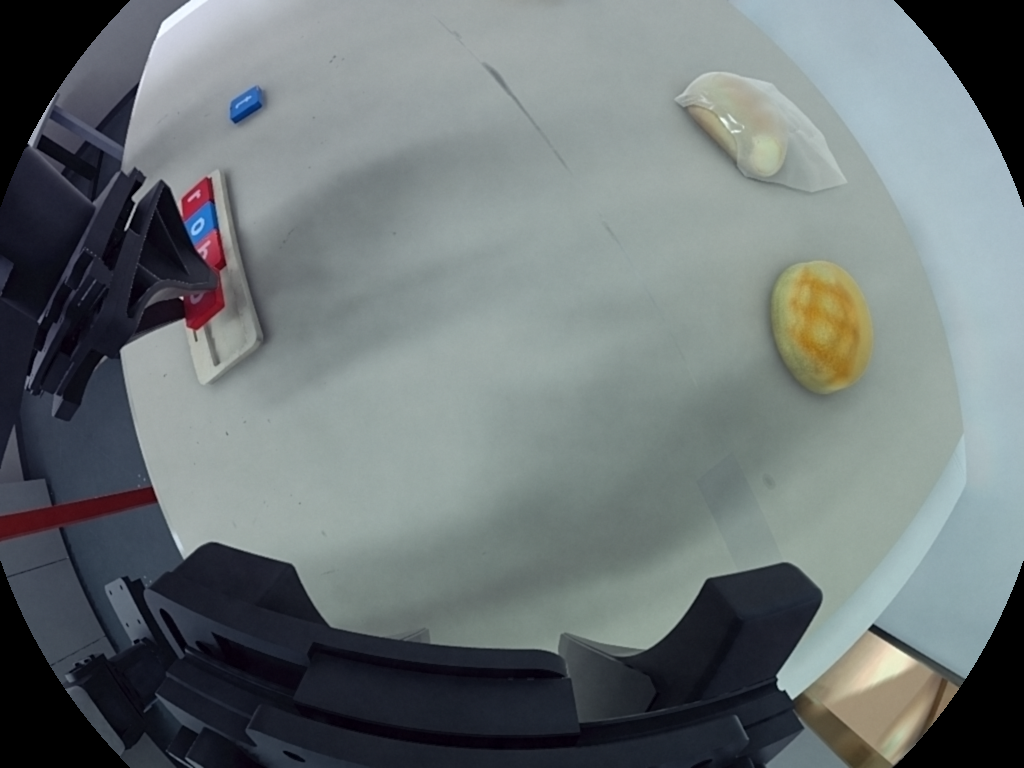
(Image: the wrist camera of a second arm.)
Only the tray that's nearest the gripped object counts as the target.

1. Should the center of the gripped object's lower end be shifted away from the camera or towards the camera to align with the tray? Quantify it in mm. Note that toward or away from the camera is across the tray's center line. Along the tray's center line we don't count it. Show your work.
Leading end at (207, 300), tray at (218, 311)
Gap along the axis ≈ 12.1 mm
Pushed straight in, it lands at (218, 304)
Its miss has a component of 2.2 px away from the camera
Scale that way ≈ 0.91 px/mm
Offset = 2.2 / 0.91 = 2.4 mm
=> towards, 2.4 mm

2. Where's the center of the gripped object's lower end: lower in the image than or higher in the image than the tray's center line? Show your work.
Leading end at (207, 300), tray at (218, 311)
Gap along the axis ≈ 12.1 mm
Pushed straight in, it lands at (218, 304)
Its miss has a component of 6.6 px up in the image
Scale that way ≈ 1.47 px/mm
Offset = 6.6 / 1.47 = 4.5 mm
=> higher

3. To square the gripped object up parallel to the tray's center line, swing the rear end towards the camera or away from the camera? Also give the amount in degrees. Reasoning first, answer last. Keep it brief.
Leading end at (207, 300)
10 mm back along its center line: (197, 295)
If it were straight, that would be at (197, 296)
The difference has a component of 0.5 px away from the camera
At about 0.89 px/mm, that's 0.5 / 0.89 = 0.6 mm
Its rear end leans asin(0.6 / 10) = 3° that way, so its leading end points towards the camera
=> towards, 3°

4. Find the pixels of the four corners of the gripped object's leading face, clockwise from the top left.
(190, 294), (219, 268), (226, 306), (195, 332)

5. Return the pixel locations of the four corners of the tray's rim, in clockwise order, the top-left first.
(194, 285), (225, 258), (247, 341), (214, 368)

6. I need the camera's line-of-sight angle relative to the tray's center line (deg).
46°

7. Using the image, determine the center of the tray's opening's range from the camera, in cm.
28.2 cm

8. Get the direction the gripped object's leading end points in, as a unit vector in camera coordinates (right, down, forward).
[0.02, 0.12, 0.99]

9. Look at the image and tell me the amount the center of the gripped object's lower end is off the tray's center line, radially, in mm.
5.1 mm
